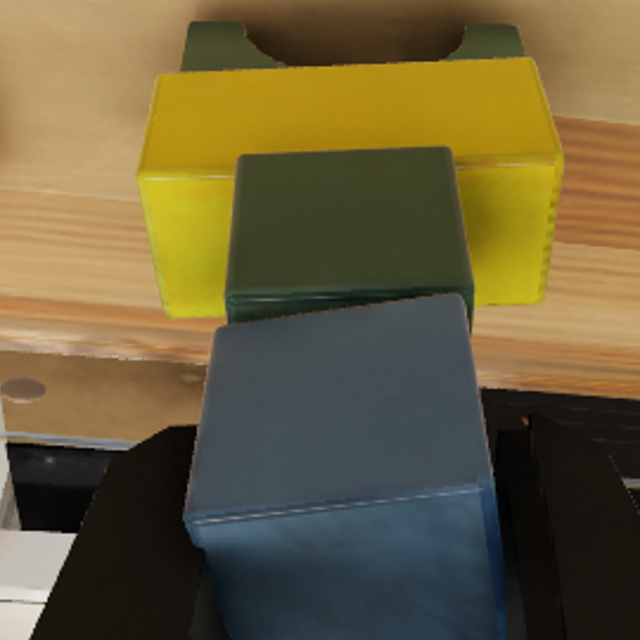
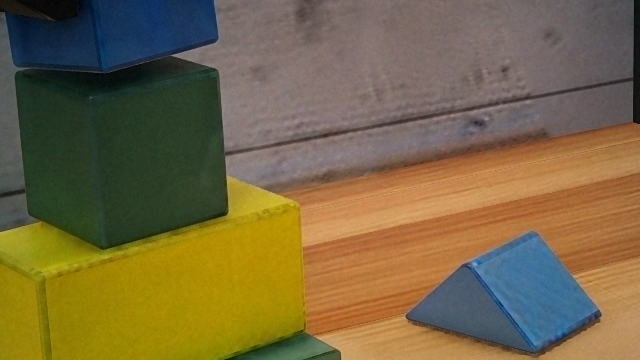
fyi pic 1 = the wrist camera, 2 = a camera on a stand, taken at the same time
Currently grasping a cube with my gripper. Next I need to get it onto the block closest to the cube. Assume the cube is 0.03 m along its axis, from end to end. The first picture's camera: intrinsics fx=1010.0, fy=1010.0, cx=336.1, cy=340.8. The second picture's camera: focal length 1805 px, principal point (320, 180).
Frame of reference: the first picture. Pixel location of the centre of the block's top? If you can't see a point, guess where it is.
(353, 380)
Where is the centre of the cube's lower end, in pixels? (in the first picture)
(355, 398)
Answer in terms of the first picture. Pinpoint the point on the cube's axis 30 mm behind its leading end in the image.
(358, 600)
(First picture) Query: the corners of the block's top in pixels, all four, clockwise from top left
(220, 296), (479, 285), (465, 452), (246, 460)
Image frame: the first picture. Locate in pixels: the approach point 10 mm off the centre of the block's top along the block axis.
(355, 442)
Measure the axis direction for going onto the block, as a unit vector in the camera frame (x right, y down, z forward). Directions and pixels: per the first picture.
[-0.02, -0.70, 0.72]
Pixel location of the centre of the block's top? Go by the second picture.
(115, 69)
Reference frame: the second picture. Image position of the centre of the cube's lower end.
(116, 55)
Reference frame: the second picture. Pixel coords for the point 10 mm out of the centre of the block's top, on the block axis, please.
(111, 17)
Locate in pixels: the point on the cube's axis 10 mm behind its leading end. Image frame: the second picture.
(108, 4)
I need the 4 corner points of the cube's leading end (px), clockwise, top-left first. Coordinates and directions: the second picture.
(11, 68), (128, 38), (222, 42), (104, 74)
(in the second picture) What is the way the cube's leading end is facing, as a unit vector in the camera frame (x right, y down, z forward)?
[0.12, 0.96, 0.23]
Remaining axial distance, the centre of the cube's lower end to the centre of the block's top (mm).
3 mm
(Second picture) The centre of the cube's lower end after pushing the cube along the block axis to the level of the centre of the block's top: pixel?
(117, 69)
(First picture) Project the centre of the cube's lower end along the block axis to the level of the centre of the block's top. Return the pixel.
(355, 382)
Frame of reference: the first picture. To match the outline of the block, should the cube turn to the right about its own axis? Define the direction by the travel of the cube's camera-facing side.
yes
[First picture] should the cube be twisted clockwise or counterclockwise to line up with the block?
clockwise
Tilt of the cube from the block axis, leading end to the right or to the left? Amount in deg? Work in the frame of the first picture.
right, 1°
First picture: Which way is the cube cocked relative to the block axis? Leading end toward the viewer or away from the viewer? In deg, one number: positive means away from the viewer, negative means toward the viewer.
6
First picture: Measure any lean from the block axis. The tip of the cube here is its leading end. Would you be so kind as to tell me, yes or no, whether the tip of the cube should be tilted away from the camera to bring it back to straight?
No
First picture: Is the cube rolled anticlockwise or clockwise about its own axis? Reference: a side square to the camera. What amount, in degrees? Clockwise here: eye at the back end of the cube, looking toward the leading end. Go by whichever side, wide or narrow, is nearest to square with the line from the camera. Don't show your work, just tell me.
anticlockwise, 9°
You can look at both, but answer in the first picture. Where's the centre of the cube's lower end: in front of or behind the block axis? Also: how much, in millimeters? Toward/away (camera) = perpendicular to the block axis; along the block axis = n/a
0 mm
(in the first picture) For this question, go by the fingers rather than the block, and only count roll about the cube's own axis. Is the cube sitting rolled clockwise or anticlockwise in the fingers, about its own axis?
anticlockwise
